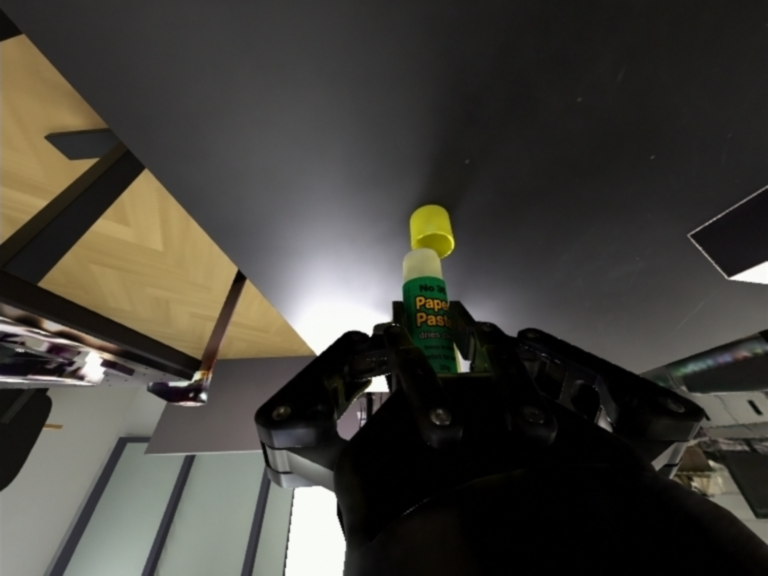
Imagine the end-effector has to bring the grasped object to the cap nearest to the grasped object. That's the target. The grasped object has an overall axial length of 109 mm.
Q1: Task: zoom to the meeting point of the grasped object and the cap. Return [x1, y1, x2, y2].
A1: [300, 180, 510, 390]
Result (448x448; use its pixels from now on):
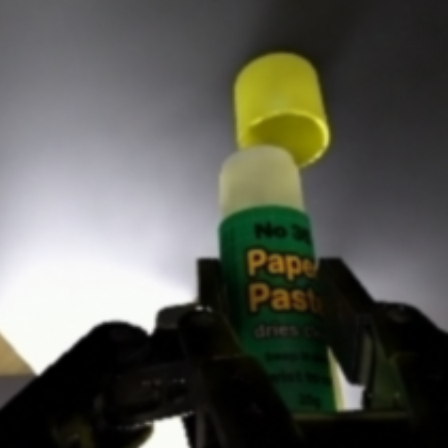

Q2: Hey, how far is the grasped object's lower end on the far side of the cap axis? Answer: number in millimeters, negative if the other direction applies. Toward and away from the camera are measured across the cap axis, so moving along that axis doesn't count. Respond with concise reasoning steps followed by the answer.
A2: Leading end at (257, 165), cap at (283, 143)
Gap along the axis ≈ 3.2 mm
Pushed straight in, it lands at (256, 158)
Its miss has a component of 10.8 px away from the camera
Scale that way ≈ 1.93 px/mm
Offset = 10.8 / 1.93 = 5.6 mm
Final answer: 5.6

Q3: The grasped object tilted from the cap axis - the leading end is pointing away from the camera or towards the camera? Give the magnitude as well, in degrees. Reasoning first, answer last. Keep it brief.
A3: Leading end at (257, 165)
50 mm back along its center line: (271, 301)
If it were straight, that would be at (269, 294)
The difference has a component of 8.5 px away from the camera
At about 1.48 px/mm, that's 8.5 / 1.48 = 5.7 mm
Its tail end leans asin(5.7 / 50) = 7° that way, so its leading end points towards the camera
Final answer: towards, 7°

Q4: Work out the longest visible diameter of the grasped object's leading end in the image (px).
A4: 72 px

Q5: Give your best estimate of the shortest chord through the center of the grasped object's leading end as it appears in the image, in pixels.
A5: 39 px

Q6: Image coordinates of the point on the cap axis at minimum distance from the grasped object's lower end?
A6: (284, 150)
